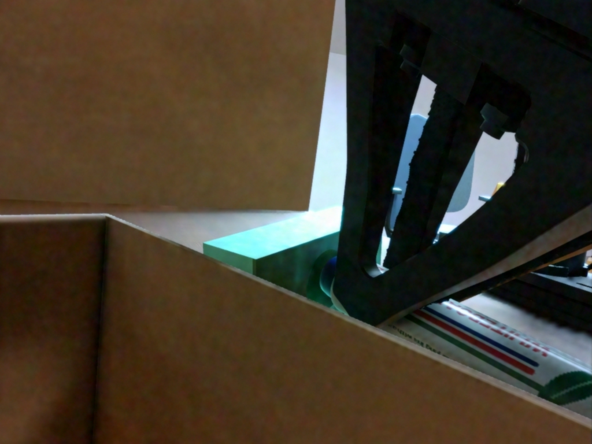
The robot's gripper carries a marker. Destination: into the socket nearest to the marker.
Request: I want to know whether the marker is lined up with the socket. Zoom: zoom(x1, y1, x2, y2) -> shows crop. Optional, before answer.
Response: zoom(220, 84, 580, 444)
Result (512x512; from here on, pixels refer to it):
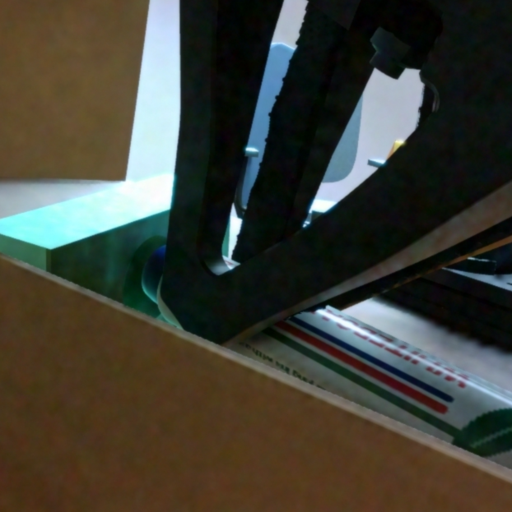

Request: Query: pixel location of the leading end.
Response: (160, 269)

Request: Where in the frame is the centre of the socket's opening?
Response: (151, 280)

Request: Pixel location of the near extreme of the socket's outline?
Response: (125, 272)

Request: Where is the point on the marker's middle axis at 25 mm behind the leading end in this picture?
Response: (253, 320)

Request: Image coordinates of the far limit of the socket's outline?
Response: (174, 286)

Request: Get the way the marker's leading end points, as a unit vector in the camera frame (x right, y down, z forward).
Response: [-0.60, -0.27, 0.75]

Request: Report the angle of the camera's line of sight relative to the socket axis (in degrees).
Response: 56

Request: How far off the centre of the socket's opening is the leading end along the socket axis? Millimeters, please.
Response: 1 mm

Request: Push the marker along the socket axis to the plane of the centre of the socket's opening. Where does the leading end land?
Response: (154, 268)

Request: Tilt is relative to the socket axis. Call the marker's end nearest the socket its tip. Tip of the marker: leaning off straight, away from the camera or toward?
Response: Away

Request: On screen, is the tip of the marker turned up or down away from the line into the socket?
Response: up

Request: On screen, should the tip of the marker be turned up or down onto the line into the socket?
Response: down

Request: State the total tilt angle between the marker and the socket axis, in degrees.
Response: 13
